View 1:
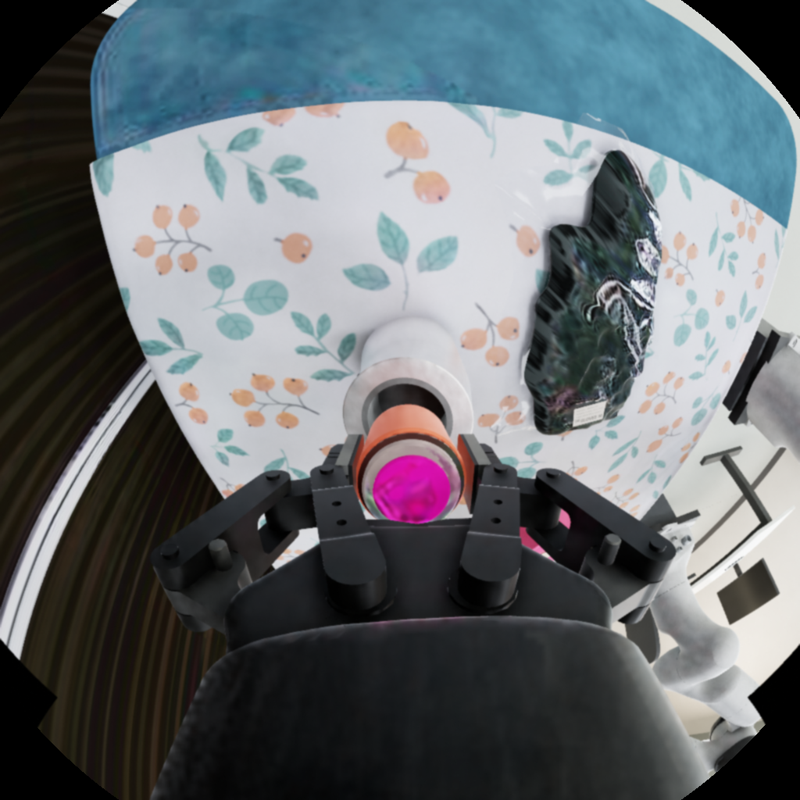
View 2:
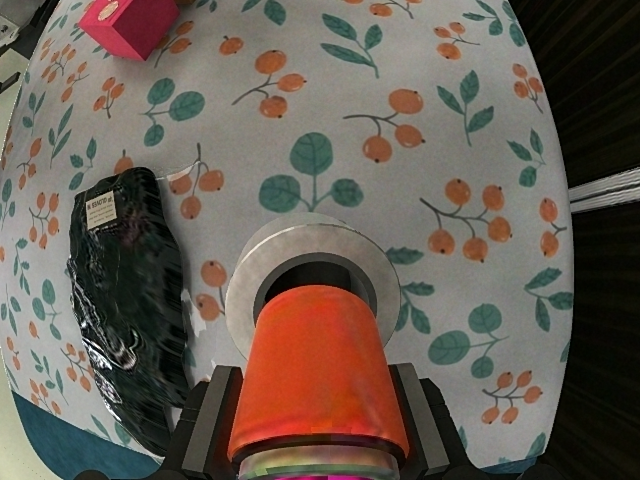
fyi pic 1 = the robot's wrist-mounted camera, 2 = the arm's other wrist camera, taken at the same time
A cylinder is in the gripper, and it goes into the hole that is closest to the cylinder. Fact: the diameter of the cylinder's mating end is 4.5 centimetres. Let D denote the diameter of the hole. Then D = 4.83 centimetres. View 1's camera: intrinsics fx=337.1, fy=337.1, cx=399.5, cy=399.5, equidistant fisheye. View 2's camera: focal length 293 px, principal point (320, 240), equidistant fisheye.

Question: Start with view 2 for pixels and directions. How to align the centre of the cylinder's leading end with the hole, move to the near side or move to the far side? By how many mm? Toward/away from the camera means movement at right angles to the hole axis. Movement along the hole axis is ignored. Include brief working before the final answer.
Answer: View 2: leading end at (316, 333), hole at (317, 314)
View 1: leading end at (408, 444), hole at (406, 421)
Let g be the gap along the axis, d the offset away from view 2's camera, and s the offset to the right in view 2
s ≈ -2.6 mm
In view 2 it looks 6.4 mm out along the axis: 0.46 g + 0.89 d + 0.02 s = 6.4
In view 1 it looks 11.8 mm out along the axis: 0.48 g - 0.76 d + 0.43 s = 11.8
Solving: g = 21.1 mm, d = -3.7 mm
So: 3.7 mm to the far side
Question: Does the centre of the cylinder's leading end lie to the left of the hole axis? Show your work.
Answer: Leading end at (316, 333), hole at (317, 314)
Gap along the axis ≈ 20.9 mm
Pushed straight in, it lands at (309, 309)
Its miss has a component of 6.0 px left
Scale that way ≈ 2.32 px/mm
Offset = 6.0 / 2.32 = 2.6 mm
So: yes
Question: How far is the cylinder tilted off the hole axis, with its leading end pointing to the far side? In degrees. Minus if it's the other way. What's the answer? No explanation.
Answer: -11
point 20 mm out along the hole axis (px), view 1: (401, 438)
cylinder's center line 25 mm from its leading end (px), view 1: (408, 460)
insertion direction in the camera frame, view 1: [0.15, -0.41, 0.90]
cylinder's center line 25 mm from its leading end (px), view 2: (318, 389)
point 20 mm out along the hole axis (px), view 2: (325, 337)
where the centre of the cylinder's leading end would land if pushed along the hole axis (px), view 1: (412, 426)
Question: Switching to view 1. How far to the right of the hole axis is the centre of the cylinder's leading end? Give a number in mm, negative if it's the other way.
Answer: 4.0
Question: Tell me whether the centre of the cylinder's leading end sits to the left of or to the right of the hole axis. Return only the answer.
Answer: right
